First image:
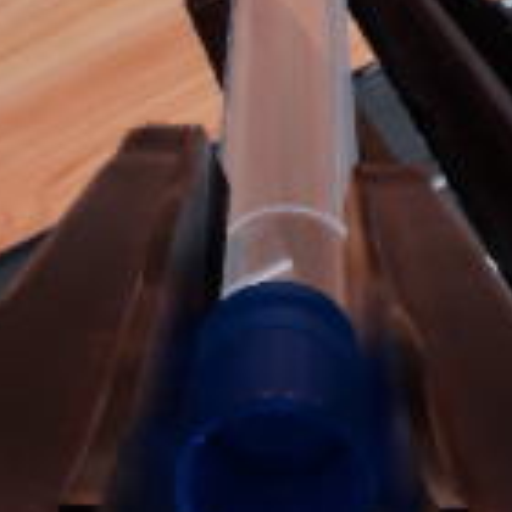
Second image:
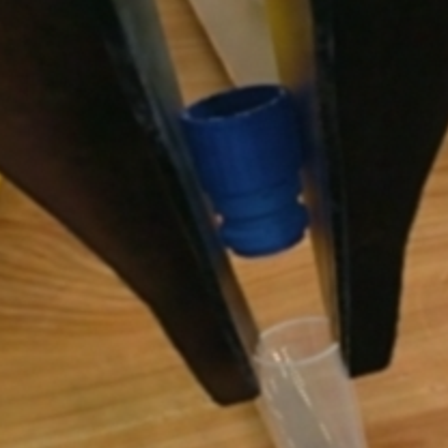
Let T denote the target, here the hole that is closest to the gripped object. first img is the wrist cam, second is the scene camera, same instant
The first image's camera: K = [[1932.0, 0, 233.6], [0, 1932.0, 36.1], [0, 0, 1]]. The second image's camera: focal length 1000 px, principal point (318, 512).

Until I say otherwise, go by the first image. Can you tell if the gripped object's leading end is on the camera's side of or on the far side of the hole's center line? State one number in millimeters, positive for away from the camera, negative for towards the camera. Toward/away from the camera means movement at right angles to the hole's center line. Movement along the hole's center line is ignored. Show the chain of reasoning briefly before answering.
The first image: leading end at (277, 336), hole at (286, 275)
The second image: leading end at (268, 242), hole at (296, 340)
Let g be the gap along the axis, d the offset away from the first image's camera, and s the offset to the right in the first image
s ≈ -0.6 mm
In the first image it looks 4.2 mm out along the axis: 0.52 g + 0.85 d = 4.2
In the second image it looks 12.3 mm out along the axis: 0.9 g - 0.44 d = 12.3
Solving: g = 12.4 mm, d = -2.6 mm
=> -2.6
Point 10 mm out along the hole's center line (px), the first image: (285, 349)
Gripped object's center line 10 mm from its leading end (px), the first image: (276, 422)
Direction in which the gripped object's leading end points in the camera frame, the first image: [0.03, -0.41, 0.91]
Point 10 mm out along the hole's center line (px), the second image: (279, 267)
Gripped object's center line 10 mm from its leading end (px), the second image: (248, 161)
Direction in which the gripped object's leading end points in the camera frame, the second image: [0.20, 0.78, 0.59]
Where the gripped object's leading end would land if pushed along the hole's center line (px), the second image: (290, 332)
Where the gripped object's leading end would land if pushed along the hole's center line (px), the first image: (279, 245)
